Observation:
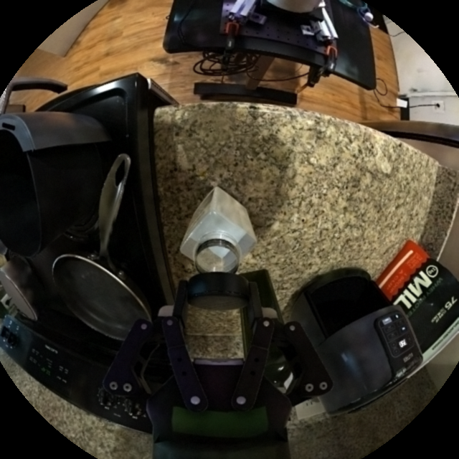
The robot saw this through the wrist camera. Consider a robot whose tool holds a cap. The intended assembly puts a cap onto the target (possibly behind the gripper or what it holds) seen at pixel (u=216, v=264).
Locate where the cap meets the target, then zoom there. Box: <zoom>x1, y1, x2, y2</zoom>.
<zoom>170, 190, 290, 310</zoom>
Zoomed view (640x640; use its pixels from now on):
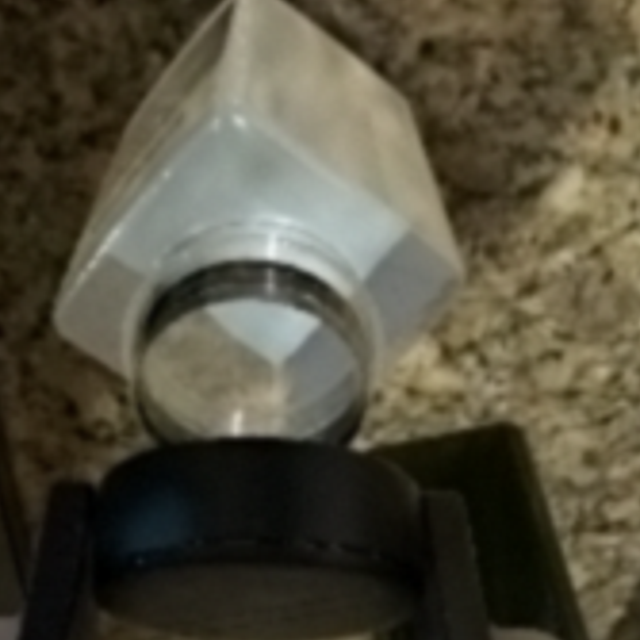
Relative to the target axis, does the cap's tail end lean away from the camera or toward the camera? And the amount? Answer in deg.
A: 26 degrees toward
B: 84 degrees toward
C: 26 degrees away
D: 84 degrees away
C
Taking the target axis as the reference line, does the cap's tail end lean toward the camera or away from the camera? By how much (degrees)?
Away, 26 degrees
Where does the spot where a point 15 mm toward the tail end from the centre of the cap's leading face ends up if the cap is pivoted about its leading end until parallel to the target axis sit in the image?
x=256, y=565
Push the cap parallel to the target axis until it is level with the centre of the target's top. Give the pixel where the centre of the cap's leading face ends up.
x=261, y=396
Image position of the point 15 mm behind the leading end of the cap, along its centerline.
x=257, y=585
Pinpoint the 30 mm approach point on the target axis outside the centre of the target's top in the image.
x=246, y=503
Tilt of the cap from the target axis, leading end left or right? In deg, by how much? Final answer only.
Left, 1 degree
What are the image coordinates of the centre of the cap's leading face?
x=258, y=502
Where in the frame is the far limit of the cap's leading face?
x=254, y=551
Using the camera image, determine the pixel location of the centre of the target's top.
x=250, y=399
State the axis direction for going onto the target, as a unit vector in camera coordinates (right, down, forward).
[-0.03, -0.43, 0.90]
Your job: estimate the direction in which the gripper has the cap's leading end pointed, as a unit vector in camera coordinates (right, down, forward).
[-0.01, -0.79, 0.62]
